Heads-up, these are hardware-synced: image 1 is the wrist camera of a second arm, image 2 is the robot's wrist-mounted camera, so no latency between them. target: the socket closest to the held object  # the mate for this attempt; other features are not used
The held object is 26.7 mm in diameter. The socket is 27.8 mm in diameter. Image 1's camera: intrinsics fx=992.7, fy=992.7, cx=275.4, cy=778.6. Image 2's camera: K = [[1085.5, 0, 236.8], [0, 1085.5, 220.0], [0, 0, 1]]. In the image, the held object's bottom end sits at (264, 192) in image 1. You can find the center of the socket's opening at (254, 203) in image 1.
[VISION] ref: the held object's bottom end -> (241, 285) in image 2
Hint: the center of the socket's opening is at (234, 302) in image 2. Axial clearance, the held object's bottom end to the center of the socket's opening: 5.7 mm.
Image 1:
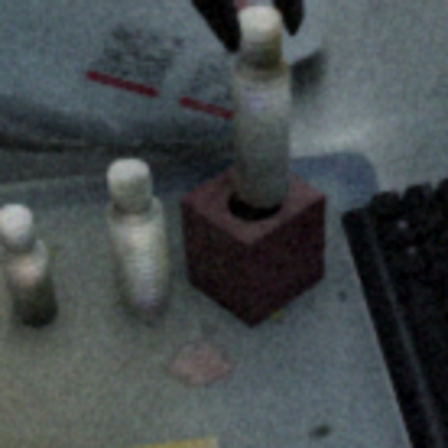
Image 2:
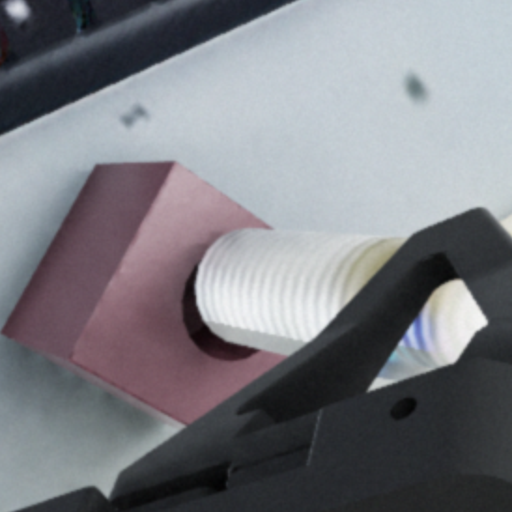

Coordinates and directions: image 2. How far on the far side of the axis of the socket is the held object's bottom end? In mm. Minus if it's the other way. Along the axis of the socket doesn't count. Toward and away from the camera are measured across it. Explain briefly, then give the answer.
Image 2: leading end at (241, 285), socket at (234, 302)
Image 1: leading end at (264, 192), socket at (254, 203)
Let g be the gap along the axis, d the offset away from image 2's camera, and s the offset downward in image 2
s ≈ -4.4 mm
In image 2 it looks 0.9 mm out along the axis: 0.5 g + 0.86 d + 0.01 s = 0.9
In image 1 it looks 4.6 mm out along the axis: 0.82 g - 0.5 d + 0.27 s = 4.6
Solving: g = 5.7 mm, d = -2.2 mm
Answer: -2.2
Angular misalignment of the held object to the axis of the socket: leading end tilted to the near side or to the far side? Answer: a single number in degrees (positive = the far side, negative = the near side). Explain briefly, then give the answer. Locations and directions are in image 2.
Leading end at (241, 285)
50 mm back along its center line: (374, 304)
If it were straight, that would be at (370, 307)
The difference has a component of 3.2 px to the far side
At about 4.14 px/mm, that's 3.2 / 4.14 = 0.8 mm
Its tail end leans asin(0.8 / 50) = 1° that way, so its leading end points to the near side
Answer: -1
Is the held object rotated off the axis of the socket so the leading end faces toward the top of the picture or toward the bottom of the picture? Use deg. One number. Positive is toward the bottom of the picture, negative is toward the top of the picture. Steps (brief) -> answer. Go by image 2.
Leading end at (241, 285)
50 mm back along its center line: (374, 304)
If it were straight, that would be at (370, 307)
The difference has a component of 2.9 px toward the top of the picture
At about 5.16 px/mm, that's 2.9 / 5.16 = 0.6 mm
Its tail end leans asin(0.6 / 50) = 1° that way, so its leading end points toward the bottom of the picture
Answer: 1
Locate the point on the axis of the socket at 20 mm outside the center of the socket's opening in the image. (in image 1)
(253, 164)
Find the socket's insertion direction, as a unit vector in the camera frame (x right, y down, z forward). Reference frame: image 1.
[0.02, 0.43, 0.90]
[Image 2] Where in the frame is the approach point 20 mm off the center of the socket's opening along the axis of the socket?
(278, 311)
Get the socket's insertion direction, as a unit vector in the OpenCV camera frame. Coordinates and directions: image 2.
[-0.50, -0.03, 0.87]
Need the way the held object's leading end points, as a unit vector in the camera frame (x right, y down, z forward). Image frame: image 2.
[-0.51, -0.02, 0.86]
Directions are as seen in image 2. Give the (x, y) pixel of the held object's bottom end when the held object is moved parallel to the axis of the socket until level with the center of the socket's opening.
(229, 283)
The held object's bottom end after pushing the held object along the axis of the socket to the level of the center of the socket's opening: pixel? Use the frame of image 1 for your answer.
(264, 203)
